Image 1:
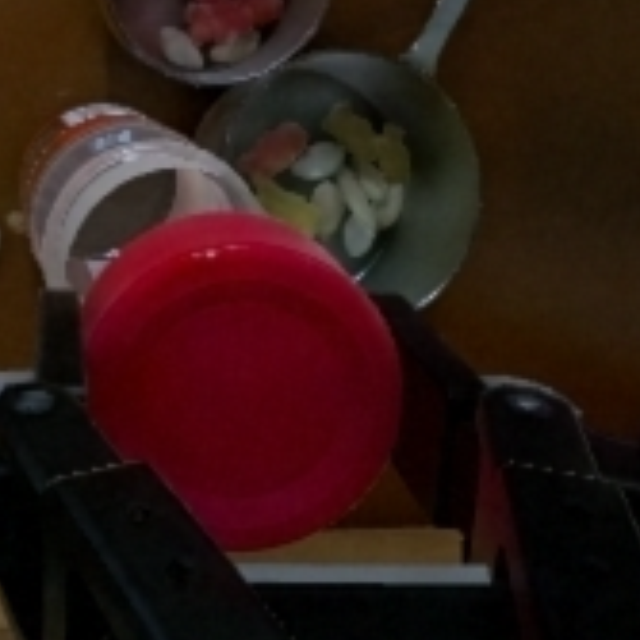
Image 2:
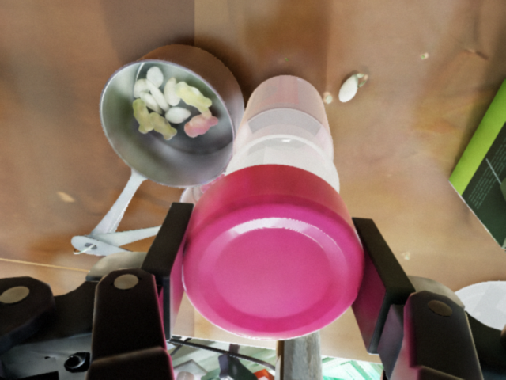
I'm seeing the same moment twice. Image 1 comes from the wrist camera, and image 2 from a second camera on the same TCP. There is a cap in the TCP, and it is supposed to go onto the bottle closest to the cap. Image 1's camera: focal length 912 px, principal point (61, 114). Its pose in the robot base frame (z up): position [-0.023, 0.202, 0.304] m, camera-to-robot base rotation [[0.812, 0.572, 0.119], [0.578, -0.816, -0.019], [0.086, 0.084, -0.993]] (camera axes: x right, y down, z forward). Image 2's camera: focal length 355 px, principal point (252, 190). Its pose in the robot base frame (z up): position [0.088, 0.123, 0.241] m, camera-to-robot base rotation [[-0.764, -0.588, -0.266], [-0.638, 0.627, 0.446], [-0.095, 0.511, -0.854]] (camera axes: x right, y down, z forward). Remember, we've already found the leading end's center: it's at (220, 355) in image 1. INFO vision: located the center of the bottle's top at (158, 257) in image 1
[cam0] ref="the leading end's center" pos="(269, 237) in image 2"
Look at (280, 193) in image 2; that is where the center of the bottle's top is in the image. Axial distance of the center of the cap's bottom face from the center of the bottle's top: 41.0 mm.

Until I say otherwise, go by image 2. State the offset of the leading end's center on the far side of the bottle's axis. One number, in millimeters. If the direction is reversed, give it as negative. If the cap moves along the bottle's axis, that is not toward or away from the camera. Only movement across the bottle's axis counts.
-8
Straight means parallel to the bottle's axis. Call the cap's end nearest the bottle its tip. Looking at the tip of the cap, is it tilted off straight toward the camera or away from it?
Away
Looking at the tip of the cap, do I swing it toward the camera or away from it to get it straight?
Toward
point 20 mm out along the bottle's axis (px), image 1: (178, 281)
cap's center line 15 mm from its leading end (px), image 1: (236, 392)
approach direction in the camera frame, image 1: [-0.09, -0.08, 0.99]
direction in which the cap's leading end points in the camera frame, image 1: [0.00, -0.14, 0.99]
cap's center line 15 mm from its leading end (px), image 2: (271, 268)
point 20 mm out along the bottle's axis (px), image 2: (278, 220)
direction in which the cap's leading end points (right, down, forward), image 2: [0.01, -0.47, 0.88]
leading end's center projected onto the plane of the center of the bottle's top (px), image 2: (275, 177)
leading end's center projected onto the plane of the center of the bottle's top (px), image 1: (172, 291)
